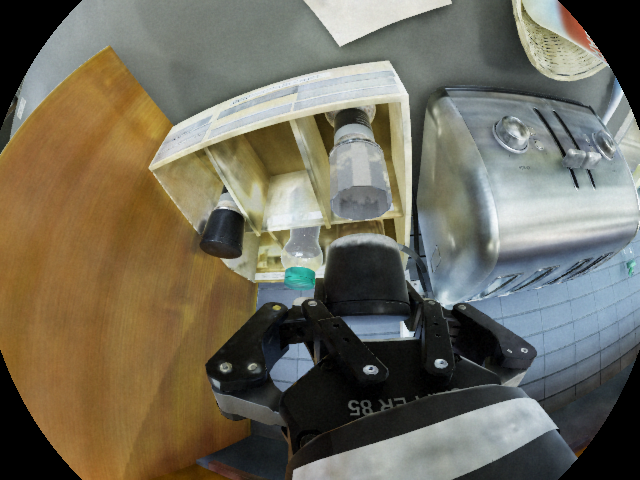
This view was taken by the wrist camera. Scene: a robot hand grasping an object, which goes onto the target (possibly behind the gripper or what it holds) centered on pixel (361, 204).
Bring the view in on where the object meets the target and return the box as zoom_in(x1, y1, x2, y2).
zoom_in(260, 120, 480, 340)
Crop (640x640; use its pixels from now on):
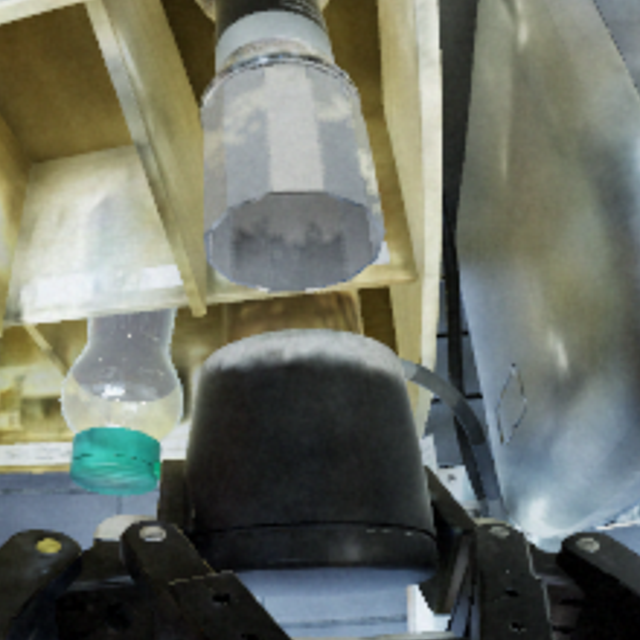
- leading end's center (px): (300, 374)
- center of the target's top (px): (294, 247)
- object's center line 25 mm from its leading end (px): (302, 472)
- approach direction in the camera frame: [0.03, -0.90, 0.44]
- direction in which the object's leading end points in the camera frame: [0.05, -0.90, 0.43]
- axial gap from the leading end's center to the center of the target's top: 36.3 mm
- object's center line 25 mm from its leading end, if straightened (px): (304, 472)
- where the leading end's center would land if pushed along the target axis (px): (292, 251)
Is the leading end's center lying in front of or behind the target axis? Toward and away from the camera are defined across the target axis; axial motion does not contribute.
behind
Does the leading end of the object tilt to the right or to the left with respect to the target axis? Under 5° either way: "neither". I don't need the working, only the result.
neither
